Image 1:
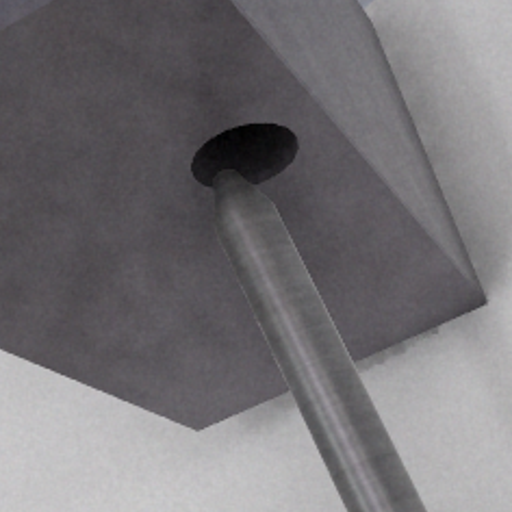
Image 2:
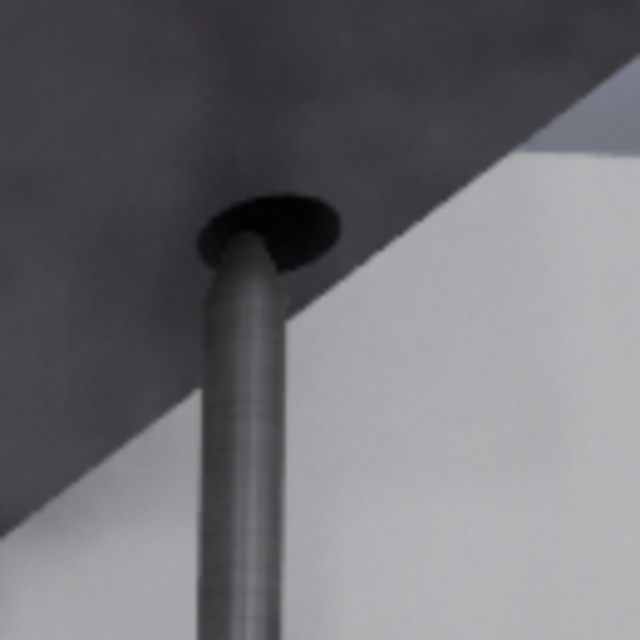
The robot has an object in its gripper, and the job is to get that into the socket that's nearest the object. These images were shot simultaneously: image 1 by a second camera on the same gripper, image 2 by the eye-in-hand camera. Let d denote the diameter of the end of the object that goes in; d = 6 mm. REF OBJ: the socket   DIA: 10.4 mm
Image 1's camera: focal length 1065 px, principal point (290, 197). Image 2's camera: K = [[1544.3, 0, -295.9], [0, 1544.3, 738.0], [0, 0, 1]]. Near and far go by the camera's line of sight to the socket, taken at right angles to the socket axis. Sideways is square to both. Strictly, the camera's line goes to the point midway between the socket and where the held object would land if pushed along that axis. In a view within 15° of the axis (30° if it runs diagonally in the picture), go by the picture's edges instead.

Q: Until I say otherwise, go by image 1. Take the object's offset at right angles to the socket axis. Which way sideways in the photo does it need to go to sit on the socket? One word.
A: right
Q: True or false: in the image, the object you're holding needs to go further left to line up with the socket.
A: False
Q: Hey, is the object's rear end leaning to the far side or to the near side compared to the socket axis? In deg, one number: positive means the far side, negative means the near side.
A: 9.8
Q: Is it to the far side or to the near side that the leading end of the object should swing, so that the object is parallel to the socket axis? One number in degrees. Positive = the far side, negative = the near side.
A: 9.8
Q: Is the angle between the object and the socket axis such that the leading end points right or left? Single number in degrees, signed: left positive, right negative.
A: 8.8
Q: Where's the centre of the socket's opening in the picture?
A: (245, 157)
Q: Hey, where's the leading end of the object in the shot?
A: (222, 173)
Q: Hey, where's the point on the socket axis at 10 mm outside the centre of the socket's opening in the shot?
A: (273, 247)
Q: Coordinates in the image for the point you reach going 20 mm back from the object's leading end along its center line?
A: (315, 364)
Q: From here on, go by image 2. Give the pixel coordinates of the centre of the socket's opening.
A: (267, 237)
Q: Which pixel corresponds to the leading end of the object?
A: (245, 234)
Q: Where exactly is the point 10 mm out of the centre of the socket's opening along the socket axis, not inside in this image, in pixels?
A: (274, 353)
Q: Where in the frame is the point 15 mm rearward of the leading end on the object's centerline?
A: (242, 431)
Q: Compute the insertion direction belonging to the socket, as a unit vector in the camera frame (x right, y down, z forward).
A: [0.06, -0.95, 0.29]
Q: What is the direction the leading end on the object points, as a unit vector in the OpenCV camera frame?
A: [0.04, -1.00, 0.07]
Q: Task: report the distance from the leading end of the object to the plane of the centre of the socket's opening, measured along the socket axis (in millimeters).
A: 1
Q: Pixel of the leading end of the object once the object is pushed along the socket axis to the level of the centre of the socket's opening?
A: (245, 226)
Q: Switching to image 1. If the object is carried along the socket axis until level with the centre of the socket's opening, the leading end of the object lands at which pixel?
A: (221, 166)
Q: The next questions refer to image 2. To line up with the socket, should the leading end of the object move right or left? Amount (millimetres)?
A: 2 mm right
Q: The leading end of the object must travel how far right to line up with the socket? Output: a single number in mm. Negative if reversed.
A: 2
